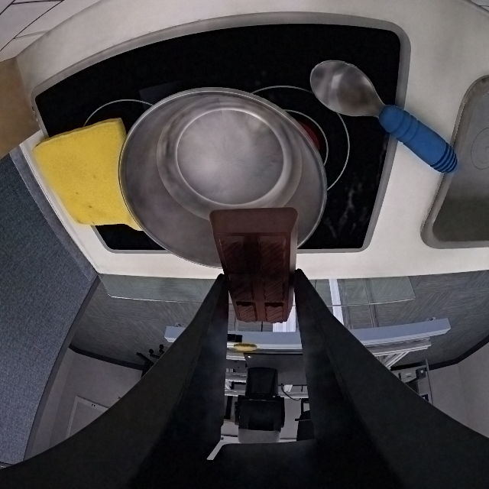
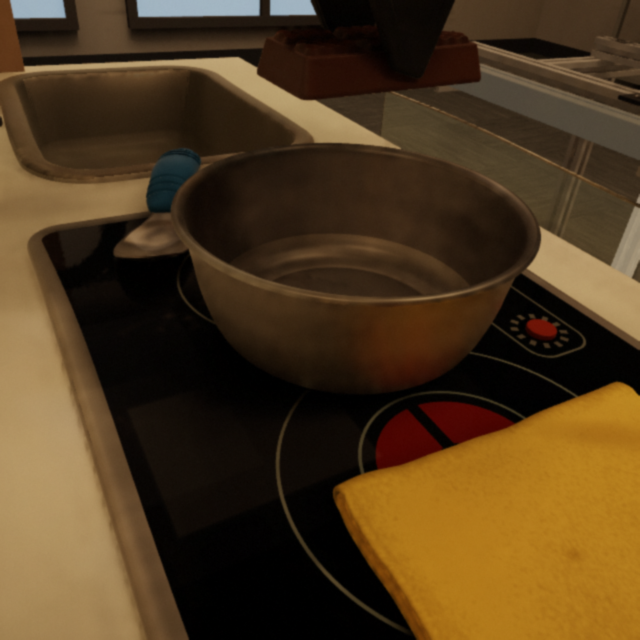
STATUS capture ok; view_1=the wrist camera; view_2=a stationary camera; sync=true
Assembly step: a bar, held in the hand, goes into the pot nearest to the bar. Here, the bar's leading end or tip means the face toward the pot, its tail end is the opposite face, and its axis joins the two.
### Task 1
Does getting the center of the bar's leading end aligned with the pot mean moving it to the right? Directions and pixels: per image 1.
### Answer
no

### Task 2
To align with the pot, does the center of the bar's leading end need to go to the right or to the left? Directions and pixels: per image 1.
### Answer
left

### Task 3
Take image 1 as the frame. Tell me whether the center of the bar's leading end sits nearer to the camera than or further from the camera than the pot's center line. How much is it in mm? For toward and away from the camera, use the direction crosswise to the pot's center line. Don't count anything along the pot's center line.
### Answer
10 mm further

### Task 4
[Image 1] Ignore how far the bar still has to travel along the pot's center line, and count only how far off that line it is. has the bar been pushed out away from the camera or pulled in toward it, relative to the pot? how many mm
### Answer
pushed out away from the camera, 10 mm

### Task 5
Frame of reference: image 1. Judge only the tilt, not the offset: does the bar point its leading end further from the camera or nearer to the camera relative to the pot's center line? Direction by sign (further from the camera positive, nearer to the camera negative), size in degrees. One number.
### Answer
1

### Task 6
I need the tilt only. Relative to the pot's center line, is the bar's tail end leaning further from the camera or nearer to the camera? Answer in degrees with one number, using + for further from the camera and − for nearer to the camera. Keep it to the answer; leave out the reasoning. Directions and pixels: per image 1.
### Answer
-1
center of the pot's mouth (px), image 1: (217, 200)
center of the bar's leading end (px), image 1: (259, 267)
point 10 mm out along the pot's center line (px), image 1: (213, 211)
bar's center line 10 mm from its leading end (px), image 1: (258, 284)
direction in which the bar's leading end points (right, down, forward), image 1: [0.09, -0.71, 0.70]
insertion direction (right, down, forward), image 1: [0.09, -0.72, 0.69]
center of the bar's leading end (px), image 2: (370, 77)
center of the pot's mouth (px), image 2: (356, 202)
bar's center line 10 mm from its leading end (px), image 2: (373, 45)
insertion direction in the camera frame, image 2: [-0.06, 0.82, 0.57]
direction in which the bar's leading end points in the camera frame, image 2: [-0.05, 0.81, 0.58]
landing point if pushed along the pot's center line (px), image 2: (360, 171)
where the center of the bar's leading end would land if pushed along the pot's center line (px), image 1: (261, 222)
